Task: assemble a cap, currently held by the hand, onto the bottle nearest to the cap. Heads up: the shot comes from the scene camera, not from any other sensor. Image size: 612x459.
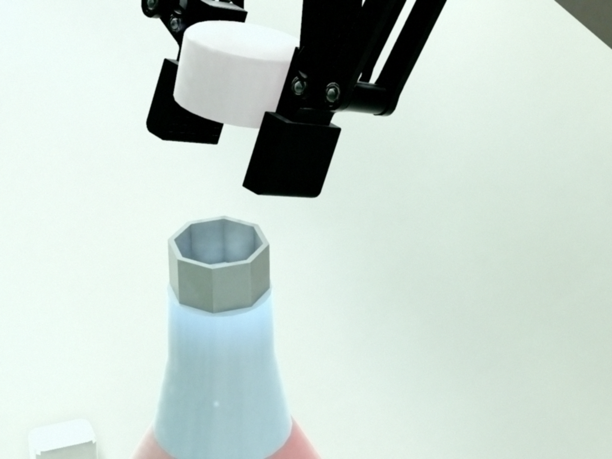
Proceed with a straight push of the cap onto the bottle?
Not yet. Tilt the cap's back end 11 degrees left and 9 degrees toward the camera, pivoting on its leading end. Move the cap 5.3 mm left. Then slide it straight on.
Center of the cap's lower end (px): [237, 105]
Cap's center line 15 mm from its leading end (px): [248, 44]
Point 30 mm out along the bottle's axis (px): [215, 132]
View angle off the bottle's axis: 59 degrees
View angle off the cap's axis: 72 degrees
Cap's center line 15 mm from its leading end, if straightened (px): [236, 46]
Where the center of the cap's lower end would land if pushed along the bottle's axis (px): [240, 242]
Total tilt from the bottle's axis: 14 degrees
